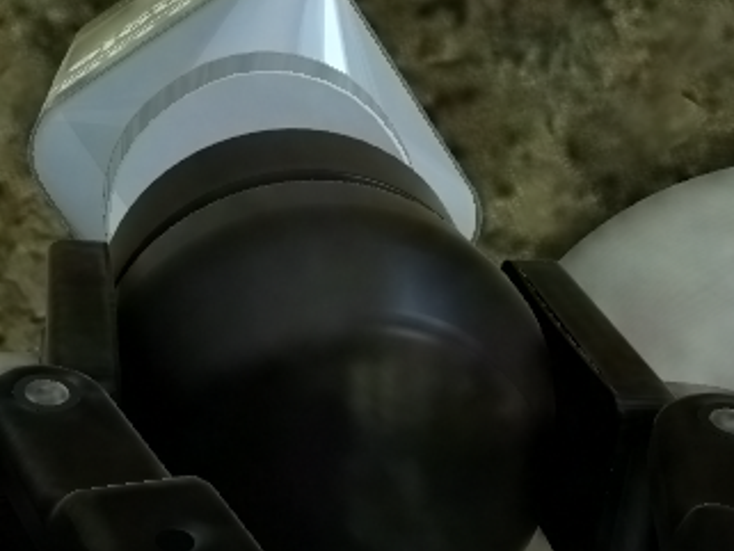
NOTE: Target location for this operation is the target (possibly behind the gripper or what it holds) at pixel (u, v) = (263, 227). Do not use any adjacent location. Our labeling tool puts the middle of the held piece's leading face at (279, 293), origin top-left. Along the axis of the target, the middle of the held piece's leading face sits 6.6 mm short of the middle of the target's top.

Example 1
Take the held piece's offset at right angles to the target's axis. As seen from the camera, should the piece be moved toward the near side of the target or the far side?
near
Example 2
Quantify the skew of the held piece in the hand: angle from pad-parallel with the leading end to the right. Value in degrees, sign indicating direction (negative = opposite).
-0.7
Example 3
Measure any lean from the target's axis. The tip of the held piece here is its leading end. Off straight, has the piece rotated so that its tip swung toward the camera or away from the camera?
Toward the camera
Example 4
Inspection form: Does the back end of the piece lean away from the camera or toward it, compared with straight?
The back end leans 13.5° away from the camera.
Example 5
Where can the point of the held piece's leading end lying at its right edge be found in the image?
(461, 242)
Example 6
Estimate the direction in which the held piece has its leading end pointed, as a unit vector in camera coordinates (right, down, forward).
[0.02, -0.45, 0.89]
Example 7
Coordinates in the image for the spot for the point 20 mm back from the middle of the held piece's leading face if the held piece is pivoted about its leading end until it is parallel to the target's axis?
(294, 345)
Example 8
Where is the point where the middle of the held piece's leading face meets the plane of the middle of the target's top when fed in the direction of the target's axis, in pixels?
(274, 278)
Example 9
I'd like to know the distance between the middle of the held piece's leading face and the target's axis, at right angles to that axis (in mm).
7.3
